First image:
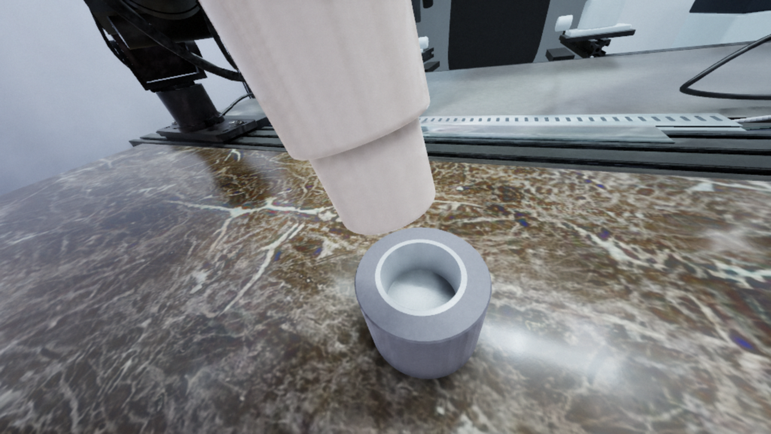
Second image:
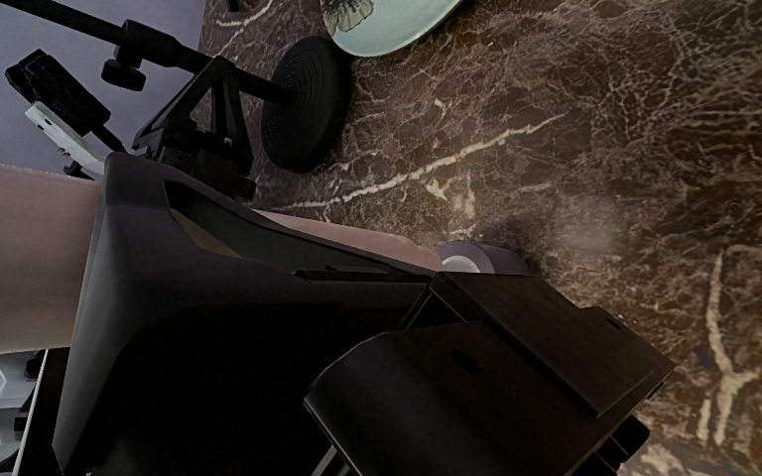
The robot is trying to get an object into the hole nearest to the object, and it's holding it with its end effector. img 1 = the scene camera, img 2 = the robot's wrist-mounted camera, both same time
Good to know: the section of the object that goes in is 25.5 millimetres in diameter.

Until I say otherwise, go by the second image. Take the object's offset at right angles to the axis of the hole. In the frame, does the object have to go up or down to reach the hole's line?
It has to go down in the frame.
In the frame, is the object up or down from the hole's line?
It's up from the line in the frame.
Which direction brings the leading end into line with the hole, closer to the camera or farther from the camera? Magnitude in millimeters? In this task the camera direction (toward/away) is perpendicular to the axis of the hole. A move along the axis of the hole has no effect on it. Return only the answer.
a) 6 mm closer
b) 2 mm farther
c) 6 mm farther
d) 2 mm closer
c
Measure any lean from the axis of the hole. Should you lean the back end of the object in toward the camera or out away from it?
away
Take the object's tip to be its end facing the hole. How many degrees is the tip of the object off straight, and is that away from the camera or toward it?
13°, away from the camera
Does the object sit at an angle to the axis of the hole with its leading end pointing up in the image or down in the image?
Up
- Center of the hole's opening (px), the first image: [419, 271]
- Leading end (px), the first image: [388, 205]
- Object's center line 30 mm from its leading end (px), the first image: [340, 79]
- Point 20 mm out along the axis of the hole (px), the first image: [417, 231]
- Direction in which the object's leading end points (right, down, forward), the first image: [0.32, 0.80, 0.51]
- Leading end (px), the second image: [420, 275]
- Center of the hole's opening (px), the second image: [455, 288]
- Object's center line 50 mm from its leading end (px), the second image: [347, 272]
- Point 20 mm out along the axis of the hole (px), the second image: [427, 285]
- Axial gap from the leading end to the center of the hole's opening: 33 mm
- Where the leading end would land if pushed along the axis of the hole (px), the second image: [466, 281]
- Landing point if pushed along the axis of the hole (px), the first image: [399, 278]
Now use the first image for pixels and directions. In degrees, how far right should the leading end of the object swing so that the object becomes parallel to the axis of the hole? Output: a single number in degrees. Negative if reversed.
-11
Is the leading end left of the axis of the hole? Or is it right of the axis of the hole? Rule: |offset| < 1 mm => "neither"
Left
